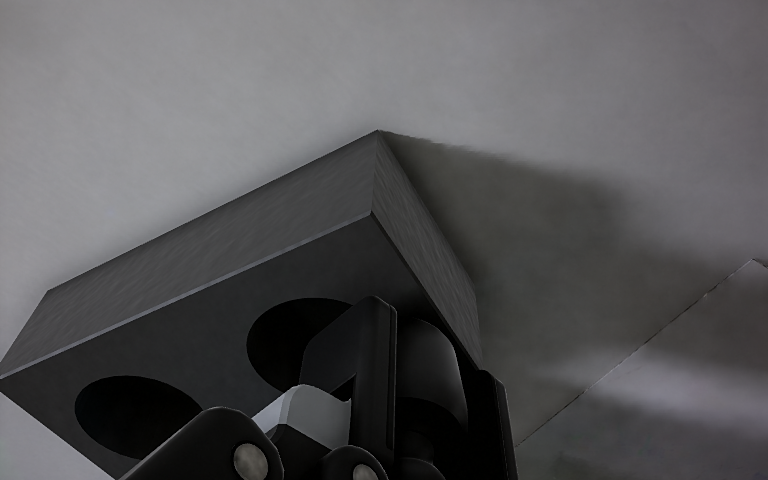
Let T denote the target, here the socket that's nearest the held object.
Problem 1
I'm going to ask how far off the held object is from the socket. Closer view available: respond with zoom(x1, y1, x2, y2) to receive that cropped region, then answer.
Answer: zoom(200, 10, 670, 480)
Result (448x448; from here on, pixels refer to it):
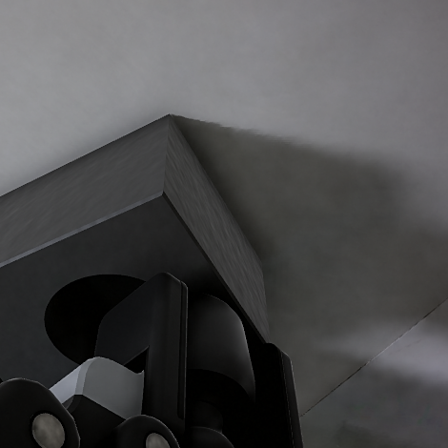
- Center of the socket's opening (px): [114, 327]
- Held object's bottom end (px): [183, 336]
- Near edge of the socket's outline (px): [117, 274]
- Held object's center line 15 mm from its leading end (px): [187, 386]
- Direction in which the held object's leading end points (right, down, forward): [-0.05, -0.53, 0.85]
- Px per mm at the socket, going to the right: 4.3
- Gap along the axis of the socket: 2.8 mm
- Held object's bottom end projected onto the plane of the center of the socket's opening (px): [183, 327]
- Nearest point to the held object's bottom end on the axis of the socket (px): [113, 336]

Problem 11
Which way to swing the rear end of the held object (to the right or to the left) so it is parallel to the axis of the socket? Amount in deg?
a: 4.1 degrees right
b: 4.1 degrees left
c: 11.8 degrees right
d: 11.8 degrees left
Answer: b

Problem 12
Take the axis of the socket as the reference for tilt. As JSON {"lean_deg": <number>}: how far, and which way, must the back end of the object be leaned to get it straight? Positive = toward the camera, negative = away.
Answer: {"lean_deg": -5.3}

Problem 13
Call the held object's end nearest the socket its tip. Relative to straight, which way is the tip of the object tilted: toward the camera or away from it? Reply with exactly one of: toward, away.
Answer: away

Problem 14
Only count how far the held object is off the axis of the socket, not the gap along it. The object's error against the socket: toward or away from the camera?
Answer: Toward

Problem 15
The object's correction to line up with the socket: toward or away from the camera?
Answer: Away
